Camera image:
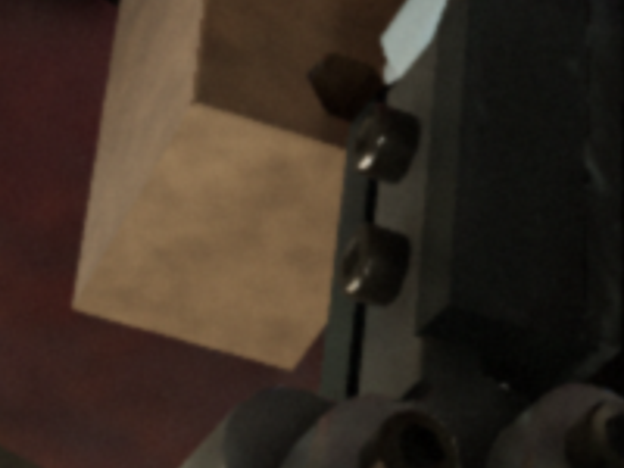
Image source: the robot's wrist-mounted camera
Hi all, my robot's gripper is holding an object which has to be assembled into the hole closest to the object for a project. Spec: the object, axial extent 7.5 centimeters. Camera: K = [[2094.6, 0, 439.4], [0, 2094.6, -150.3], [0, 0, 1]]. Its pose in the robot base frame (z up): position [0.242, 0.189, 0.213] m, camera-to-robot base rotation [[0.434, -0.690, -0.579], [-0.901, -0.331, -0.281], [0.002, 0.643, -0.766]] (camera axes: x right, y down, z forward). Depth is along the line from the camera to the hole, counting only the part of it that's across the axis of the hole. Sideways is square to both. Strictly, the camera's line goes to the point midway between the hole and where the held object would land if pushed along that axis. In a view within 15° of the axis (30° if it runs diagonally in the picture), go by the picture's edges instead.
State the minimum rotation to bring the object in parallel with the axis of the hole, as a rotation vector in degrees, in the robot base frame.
[0, 0, 2]
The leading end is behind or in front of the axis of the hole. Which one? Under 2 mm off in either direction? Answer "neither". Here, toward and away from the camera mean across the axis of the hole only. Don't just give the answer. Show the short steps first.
Leading end at (401, 82), hole at (350, 89)
Gap along the axis ≈ 8.8 mm
Pushed straight in, it lands at (363, 139)
Its miss has a component of 34.1 px toward the viewer
Scale that way ≈ 6.9 px/mm
Offset = 34.1 / 6.9 = 4.9 mm
Answer: in front
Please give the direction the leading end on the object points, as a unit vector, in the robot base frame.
[-1.00, 0.03, 0.01]
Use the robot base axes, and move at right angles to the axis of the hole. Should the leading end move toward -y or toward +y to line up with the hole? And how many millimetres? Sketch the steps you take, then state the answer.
Move to the right ≈ -3.8 mm, along [0.00, -0.92, 0.39]
Move away from the viewer ≈ 4.9 mm, along [0.00, -0.39, -0.92]
y: -3.8 × -0.92 + 4.9 × -0.39 = 1.6 mm
Answer: +y, 1.6 mm
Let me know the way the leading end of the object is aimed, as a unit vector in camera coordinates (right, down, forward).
[-0.46, 0.68, 0.57]
